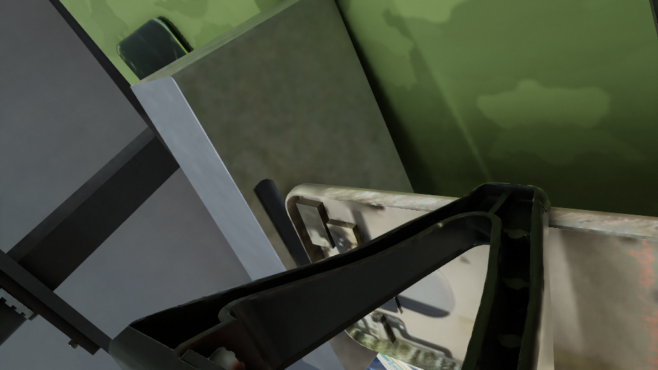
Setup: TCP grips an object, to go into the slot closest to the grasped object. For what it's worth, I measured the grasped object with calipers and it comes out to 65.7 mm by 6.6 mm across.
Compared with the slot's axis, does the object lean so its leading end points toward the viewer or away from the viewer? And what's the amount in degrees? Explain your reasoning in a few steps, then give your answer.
If it were straight, the object would be seen about 42° from end-on
It's seen about 46° from end-on
Its back end leans 46 - 42 = 4° away from the viewer, so its leading end points toward the viewer
=> toward, 4°
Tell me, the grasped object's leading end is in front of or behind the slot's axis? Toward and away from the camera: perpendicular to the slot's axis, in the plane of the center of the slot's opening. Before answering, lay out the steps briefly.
Leading end at (319, 265), slot at (306, 262)
Gap along the axis ≈ 3.9 mm
Pushed straight in, it lands at (312, 263)
Its miss has a component of 5.2 px away from the viewer
Scale that way ≈ 2.26 px/mm
Offset = 5.2 / 2.26 = 2.3 mm
=> behind
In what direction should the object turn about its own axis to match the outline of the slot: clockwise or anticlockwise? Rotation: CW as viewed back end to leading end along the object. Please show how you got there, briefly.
Across its leading end, its midline runs from (313, 271) to (325, 260)
Matched to the slot, that would run from (313, 272) to (325, 259)
So it's rolled about 2° clockwise
=> anticlockwise
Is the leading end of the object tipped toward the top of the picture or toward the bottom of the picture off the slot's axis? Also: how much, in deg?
0°
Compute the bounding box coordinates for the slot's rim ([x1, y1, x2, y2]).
[252, 173, 352, 340]
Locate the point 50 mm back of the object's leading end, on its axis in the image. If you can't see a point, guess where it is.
(453, 300)
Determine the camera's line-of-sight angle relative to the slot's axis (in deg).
41°
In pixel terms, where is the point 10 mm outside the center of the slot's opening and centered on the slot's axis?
(326, 268)
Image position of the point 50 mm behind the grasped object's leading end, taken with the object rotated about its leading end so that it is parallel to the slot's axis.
(445, 298)
